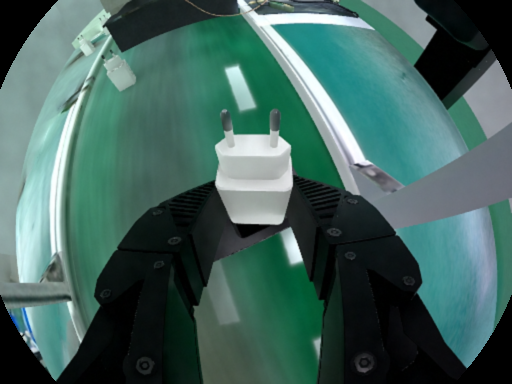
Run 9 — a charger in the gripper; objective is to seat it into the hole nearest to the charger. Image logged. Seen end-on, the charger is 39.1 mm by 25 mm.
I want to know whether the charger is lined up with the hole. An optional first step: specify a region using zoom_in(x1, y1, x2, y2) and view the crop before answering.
zoom_in(180, 50, 380, 250)
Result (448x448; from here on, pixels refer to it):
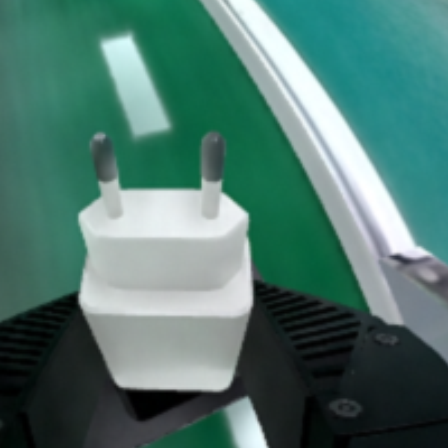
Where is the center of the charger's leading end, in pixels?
(173, 355)
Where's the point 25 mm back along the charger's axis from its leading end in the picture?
(170, 321)
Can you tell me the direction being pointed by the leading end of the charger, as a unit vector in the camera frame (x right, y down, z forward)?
[0.04, 0.47, 0.88]
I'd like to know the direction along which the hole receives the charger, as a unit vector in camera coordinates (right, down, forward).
[0.02, 0.27, 0.96]
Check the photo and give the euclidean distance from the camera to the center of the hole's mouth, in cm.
14.8 cm
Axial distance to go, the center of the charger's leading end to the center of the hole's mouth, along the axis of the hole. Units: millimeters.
Unclear when looking along the axis: about 0 to 10 mm. A look from the side would settle it.
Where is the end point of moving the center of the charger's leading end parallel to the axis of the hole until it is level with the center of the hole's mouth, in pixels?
(173, 358)
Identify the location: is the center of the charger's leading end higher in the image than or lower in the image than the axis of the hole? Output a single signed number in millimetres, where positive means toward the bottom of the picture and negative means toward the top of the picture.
-0.2
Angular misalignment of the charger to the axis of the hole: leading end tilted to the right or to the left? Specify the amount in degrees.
Right, 0.8 degrees
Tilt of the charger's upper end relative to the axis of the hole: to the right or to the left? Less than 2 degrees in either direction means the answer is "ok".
ok
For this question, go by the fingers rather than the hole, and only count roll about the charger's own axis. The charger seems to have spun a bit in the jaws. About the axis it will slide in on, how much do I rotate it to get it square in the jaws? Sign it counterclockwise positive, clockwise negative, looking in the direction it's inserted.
5.2°
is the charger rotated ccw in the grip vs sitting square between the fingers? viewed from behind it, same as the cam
no
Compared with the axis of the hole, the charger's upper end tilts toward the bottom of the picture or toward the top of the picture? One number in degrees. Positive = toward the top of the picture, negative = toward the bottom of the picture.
12.5
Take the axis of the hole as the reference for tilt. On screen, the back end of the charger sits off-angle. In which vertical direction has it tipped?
Up
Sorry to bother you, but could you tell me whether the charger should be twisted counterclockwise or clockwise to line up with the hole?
Counterclockwise
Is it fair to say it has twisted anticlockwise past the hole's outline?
No
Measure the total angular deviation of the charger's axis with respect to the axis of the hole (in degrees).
12.5 degrees
